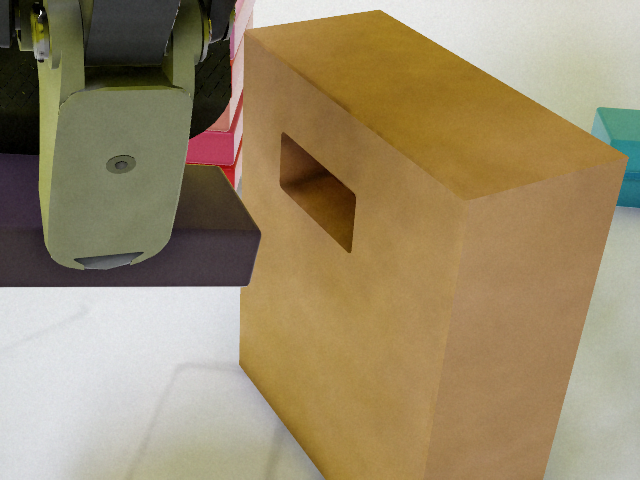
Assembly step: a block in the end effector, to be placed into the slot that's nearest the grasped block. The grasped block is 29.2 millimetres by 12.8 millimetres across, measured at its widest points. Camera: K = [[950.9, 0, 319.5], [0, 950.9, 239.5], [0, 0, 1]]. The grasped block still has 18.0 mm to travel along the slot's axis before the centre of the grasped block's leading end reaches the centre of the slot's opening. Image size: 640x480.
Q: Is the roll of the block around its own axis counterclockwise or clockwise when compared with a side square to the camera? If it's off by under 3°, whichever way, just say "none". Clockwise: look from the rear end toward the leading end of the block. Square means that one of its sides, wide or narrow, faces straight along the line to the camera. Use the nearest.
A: Clockwise

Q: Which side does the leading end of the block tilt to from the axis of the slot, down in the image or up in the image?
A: Down

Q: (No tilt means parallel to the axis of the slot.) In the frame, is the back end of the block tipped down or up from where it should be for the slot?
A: up

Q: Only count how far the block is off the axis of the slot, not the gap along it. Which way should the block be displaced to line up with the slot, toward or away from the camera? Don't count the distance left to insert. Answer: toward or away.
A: toward

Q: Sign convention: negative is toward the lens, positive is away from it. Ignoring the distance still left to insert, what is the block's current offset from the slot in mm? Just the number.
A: 3

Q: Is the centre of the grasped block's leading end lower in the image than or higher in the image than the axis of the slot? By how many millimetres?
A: Lower, 3 mm
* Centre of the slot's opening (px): (315, 190)
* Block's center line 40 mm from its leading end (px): (33, 218)
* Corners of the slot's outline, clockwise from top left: (281, 129), (356, 195), (351, 255), (279, 186)
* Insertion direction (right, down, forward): [0.86, -0.23, 0.45]
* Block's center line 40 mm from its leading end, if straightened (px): (40, 272)
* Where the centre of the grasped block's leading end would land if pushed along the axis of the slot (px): (312, 204)
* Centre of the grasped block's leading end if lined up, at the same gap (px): (237, 209)
